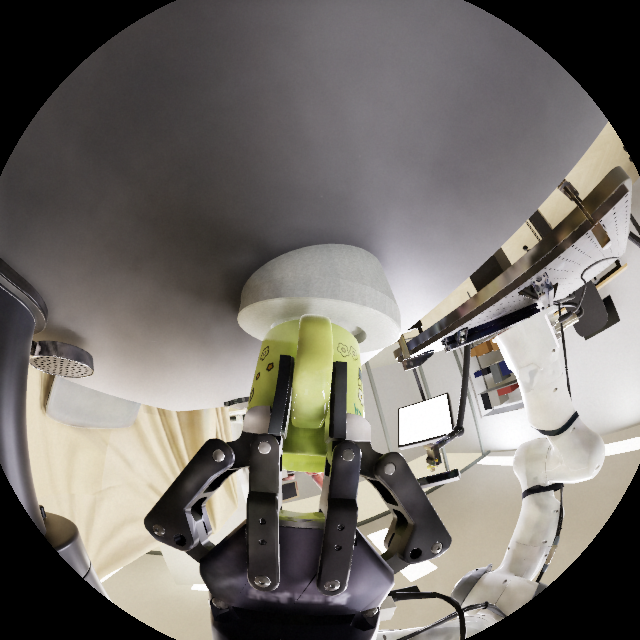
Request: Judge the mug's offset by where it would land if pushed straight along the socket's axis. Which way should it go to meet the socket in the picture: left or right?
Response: Right
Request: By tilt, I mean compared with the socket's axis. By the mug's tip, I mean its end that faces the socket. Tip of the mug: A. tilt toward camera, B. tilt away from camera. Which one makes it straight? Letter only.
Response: A
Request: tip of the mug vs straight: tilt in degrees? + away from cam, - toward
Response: +21°
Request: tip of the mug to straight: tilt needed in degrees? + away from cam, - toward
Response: -21°
